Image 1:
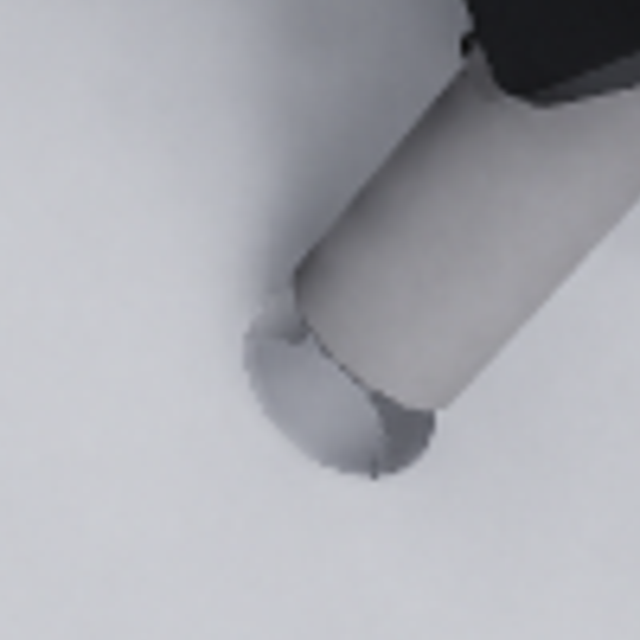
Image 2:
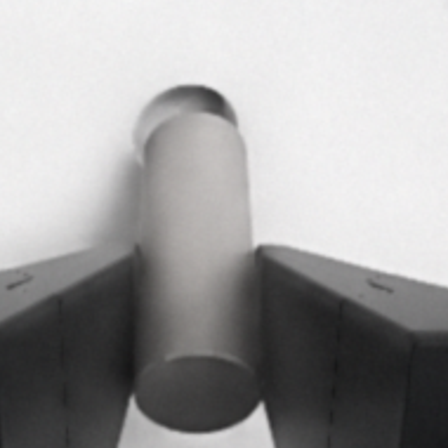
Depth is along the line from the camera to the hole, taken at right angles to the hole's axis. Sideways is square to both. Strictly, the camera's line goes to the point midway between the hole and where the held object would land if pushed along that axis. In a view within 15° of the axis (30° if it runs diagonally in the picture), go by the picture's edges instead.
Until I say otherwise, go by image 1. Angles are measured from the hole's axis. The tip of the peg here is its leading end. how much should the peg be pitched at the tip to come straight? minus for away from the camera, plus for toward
-17.4°
